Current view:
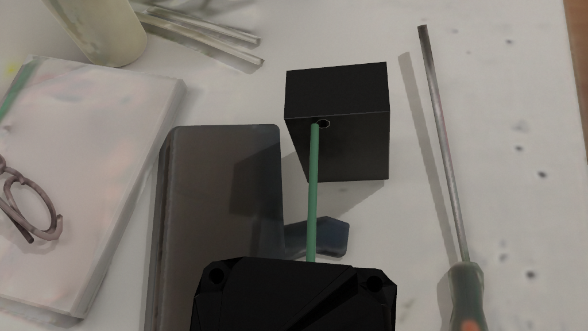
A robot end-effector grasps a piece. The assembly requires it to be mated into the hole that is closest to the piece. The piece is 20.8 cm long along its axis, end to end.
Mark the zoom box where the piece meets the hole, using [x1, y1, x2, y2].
[240, 80, 340, 180]
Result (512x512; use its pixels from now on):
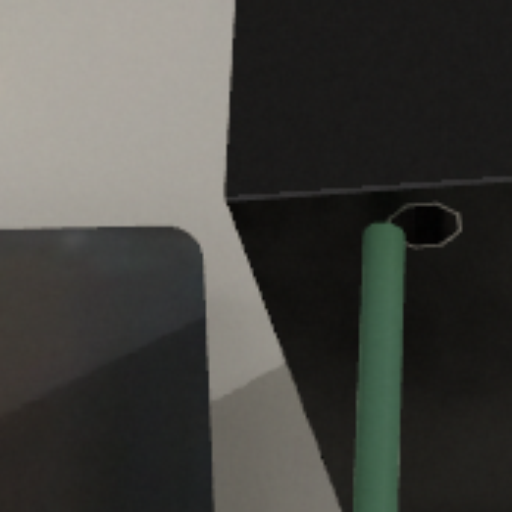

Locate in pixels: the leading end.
x=384, y=235

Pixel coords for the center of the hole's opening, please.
x=425, y=225

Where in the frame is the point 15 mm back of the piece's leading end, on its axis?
x=380, y=351

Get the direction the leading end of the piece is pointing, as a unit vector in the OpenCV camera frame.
[0.05, -0.87, 0.49]

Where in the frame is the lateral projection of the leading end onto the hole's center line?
x=425, y=244

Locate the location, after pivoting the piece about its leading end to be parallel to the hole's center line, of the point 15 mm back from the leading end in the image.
x=382, y=355

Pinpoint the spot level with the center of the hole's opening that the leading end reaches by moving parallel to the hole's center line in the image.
x=385, y=216

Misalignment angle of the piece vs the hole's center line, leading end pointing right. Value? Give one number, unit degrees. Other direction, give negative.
0.8

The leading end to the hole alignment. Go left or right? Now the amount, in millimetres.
4.4 mm right

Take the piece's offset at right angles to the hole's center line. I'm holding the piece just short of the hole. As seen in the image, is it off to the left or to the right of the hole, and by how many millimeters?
To the left, 4.4 mm

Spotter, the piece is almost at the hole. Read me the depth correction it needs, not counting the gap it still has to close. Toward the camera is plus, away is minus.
-1.9 mm

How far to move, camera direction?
1.9 mm away from the camera.

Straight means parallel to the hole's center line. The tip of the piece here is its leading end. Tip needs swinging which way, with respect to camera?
Toward the camera.
